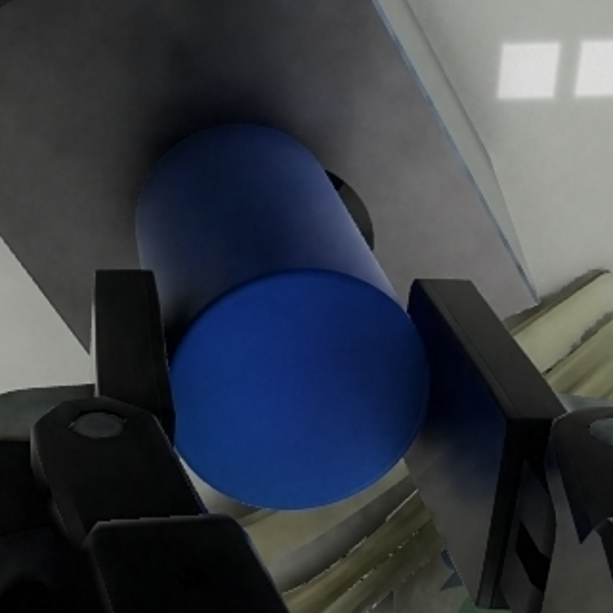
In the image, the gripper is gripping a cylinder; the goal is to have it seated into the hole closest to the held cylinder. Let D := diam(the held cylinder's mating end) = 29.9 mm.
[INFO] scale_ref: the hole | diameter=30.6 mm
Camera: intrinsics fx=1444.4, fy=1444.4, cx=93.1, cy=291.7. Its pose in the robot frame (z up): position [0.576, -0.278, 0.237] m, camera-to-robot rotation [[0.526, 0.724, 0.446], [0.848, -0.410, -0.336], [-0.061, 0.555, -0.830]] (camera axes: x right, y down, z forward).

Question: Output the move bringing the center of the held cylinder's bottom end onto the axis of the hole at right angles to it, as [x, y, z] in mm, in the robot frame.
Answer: [8.7, 1.8, 0.0]

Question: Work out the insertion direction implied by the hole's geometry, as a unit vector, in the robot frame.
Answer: [0.00, 0.00, -1.00]

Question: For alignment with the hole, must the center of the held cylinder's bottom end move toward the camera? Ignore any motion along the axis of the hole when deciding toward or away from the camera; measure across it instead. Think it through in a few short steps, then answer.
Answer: Leading end at (235, 219), hole at (272, 246)
Gap along the axis ≈ 3.1 mm
Pushed straight in, it lands at (234, 209)
Its miss has a component of 39.9 px toward the camera
Scale that way ≈ 5.65 px/mm
Offset = 39.9 / 5.65 = 7.1 mm
Answer: No

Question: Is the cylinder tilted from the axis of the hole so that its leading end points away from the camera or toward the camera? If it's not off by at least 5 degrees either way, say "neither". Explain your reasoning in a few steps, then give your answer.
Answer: If it were straight, the cylinder would be seen about 31° from end-on
It's seen about 20° from end-on
Its tail end leans 31 - 20 = 11° toward the camera, so its leading end points away from the camera
Answer: Away

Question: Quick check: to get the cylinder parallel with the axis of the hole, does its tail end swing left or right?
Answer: Left

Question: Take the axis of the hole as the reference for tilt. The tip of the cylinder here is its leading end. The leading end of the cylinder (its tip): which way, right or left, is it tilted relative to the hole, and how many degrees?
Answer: Left, 6°

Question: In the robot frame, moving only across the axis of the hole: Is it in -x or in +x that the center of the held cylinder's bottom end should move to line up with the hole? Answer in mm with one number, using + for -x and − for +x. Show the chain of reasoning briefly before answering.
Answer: Move right ≈ 5.4 mm, along [0.43, 0.90, 0.00]
Move away from the camera ≈ 7.1 mm, along [0.90, -0.43, 0.00]
x: 5.4 × 0.43 + 7.1 × 0.9 = 8.7 mm
Answer: -8.7

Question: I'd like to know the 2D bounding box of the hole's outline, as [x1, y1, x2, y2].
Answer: [172, 158, 373, 328]

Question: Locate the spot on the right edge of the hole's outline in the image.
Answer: (374, 240)

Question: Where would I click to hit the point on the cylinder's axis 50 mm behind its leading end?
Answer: (282, 361)

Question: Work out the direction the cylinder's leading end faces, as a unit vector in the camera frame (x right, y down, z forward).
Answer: [-0.02, -0.38, 0.93]

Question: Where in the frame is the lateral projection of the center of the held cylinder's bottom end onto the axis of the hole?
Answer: (273, 257)

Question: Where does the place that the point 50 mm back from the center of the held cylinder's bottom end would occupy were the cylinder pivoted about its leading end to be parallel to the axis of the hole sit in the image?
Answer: (243, 433)
